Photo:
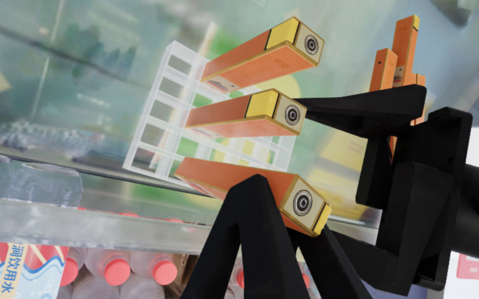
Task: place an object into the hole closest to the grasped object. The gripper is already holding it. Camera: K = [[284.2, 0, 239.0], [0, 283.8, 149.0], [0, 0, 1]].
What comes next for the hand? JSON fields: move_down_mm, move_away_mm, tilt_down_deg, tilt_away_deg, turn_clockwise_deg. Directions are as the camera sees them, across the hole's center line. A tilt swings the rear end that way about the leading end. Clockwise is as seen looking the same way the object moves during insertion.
{"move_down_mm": -0.3, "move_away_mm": -0.2, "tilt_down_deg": -1, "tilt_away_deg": 0, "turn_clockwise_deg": -16}
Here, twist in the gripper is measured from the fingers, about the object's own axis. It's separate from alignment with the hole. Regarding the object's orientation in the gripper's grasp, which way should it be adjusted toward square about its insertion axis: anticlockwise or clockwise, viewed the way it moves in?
Anticlockwise
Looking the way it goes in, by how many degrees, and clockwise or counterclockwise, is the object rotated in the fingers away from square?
It's rotated 12° clockwise away from square.
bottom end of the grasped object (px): (192, 174)
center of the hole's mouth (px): (187, 172)
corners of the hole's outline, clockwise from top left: (175, 155), (205, 165), (198, 188), (167, 179)
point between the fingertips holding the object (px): (269, 190)
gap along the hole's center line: 0.67 cm
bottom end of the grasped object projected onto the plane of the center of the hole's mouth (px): (187, 173)
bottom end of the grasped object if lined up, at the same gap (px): (192, 173)
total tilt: 1°
